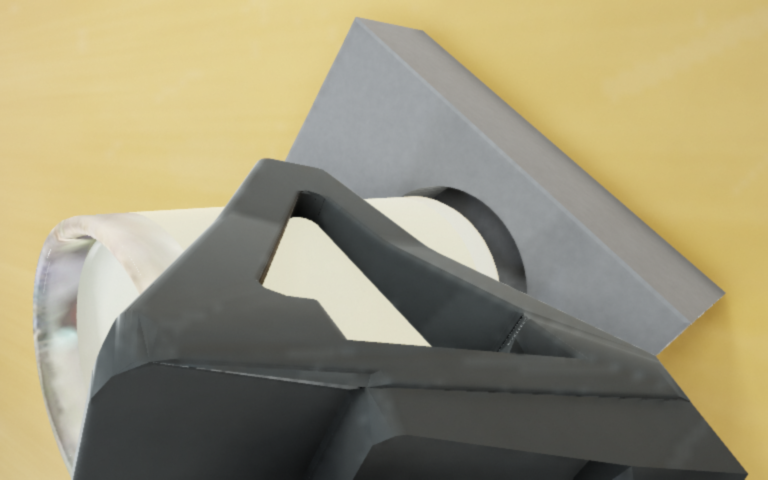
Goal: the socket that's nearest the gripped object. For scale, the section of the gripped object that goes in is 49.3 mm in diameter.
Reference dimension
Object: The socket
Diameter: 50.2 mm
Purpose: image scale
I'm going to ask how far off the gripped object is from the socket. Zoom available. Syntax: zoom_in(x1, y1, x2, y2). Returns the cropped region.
zoom_in(180, 80, 580, 480)
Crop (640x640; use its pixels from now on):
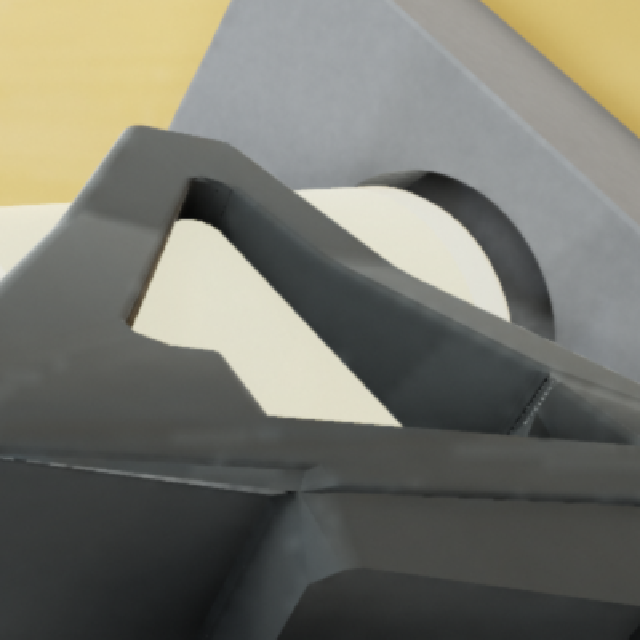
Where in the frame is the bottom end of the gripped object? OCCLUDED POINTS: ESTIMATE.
(394, 330)
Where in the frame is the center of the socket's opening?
(415, 323)
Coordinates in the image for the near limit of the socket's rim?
(545, 281)
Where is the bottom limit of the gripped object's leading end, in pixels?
(437, 468)
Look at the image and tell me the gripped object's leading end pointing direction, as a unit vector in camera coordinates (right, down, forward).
[0.67, -0.13, 0.73]
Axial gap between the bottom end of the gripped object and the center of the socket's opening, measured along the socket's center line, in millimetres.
2.2 mm
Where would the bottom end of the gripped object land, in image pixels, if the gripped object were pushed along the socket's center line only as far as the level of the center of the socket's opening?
(402, 327)
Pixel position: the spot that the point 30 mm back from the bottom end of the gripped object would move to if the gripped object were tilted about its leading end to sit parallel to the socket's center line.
(269, 369)
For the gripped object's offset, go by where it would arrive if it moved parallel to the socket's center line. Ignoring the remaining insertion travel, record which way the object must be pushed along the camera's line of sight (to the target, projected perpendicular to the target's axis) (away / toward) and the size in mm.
Toward, 2.8 mm
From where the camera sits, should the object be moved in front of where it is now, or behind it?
in front
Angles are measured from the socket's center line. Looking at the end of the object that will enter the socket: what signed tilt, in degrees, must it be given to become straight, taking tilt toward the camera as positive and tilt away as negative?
-3°
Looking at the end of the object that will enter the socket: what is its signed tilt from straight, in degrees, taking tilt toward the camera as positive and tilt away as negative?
3°
